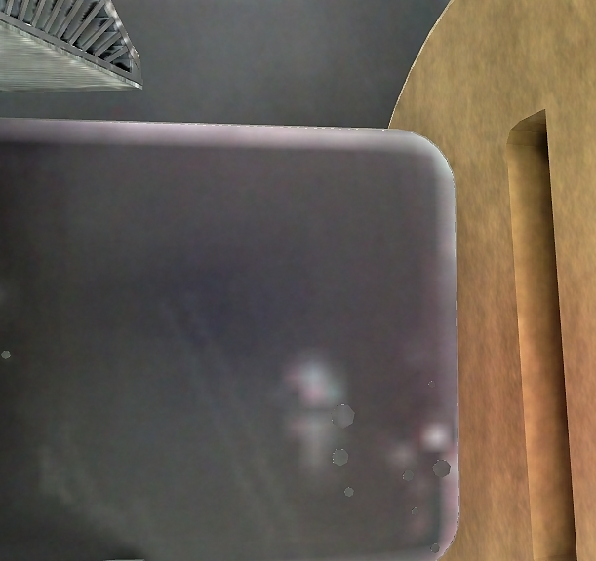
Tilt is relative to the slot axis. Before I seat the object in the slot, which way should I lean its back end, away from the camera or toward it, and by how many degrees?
Toward the camera, by 18 degrees.
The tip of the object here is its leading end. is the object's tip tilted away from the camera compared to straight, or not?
no
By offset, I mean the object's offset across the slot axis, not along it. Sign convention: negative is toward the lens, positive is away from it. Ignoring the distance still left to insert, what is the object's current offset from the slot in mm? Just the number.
9.4
